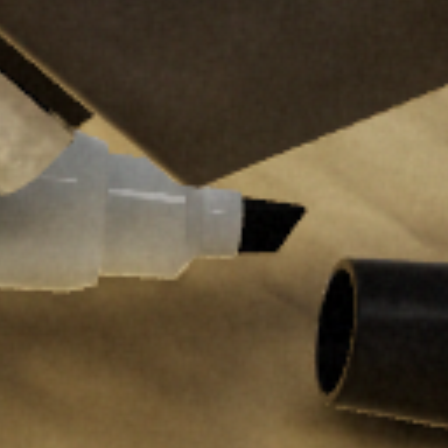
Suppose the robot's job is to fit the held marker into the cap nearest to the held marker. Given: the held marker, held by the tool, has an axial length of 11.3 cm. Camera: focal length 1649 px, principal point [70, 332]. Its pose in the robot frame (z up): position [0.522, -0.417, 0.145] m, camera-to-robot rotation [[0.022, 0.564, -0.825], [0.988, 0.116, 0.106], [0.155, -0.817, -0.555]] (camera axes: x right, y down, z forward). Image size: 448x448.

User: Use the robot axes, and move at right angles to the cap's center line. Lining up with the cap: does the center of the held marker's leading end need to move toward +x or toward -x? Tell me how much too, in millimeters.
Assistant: 5.8 mm +x
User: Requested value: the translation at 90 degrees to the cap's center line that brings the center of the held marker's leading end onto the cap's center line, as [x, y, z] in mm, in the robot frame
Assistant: [5.8, 0.0, -9.0]
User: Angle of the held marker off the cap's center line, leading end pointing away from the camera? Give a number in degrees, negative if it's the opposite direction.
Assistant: -2
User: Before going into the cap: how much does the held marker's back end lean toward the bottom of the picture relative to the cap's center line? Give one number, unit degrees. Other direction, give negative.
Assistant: +2
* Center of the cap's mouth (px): [335, 331]
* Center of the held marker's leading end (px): [303, 221]
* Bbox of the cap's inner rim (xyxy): [317, 268, 353, 394]
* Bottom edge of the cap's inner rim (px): [326, 394]
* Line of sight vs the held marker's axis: 79°
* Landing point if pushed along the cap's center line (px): [347, 227]
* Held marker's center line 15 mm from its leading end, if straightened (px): [159, 203]
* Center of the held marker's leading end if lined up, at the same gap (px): [290, 325]
